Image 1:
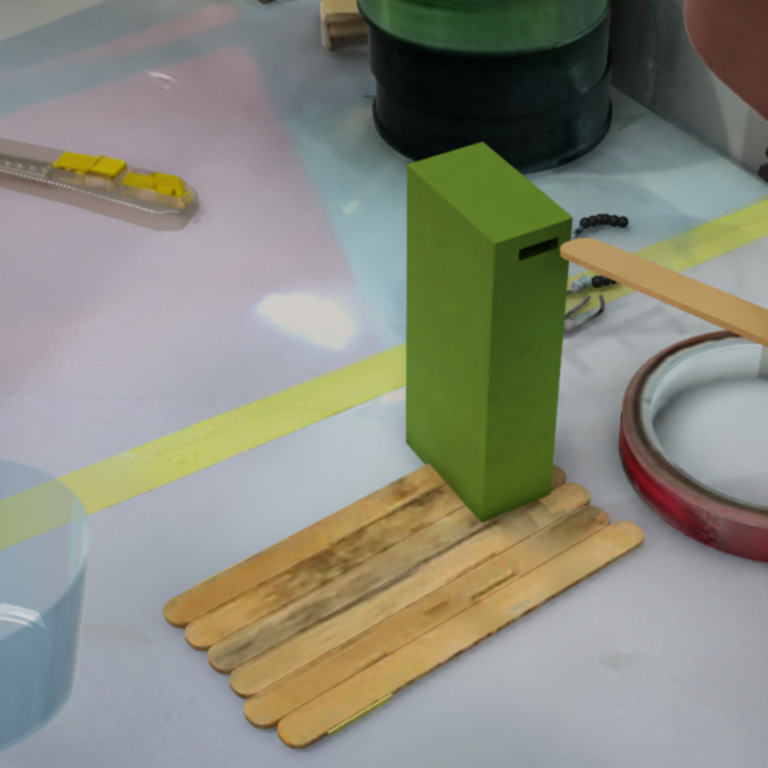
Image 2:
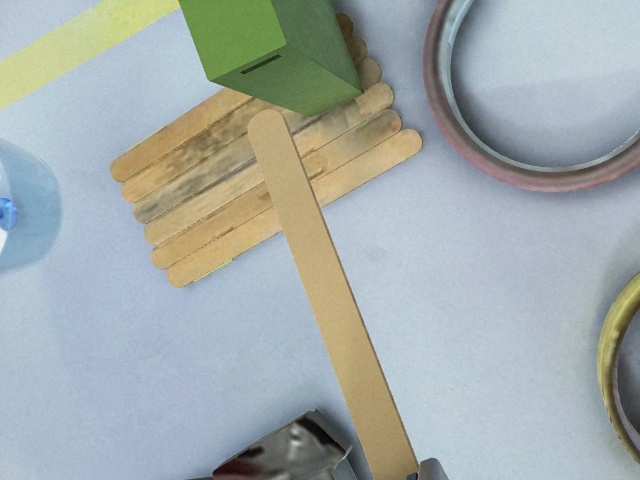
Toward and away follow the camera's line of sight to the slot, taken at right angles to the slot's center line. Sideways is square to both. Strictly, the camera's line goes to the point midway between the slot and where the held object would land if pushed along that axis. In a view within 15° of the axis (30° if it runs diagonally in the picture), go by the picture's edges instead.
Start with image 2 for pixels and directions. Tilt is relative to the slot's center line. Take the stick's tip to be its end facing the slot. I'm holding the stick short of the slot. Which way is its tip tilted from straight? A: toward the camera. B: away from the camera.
B

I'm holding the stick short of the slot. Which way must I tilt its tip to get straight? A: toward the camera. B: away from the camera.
A

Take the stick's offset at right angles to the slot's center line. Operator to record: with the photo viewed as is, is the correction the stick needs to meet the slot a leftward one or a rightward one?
Rightward

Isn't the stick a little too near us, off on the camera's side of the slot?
Yes

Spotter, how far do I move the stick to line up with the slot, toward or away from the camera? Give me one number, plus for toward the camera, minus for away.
-8.9 mm

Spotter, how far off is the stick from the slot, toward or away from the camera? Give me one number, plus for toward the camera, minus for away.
+8.9 mm
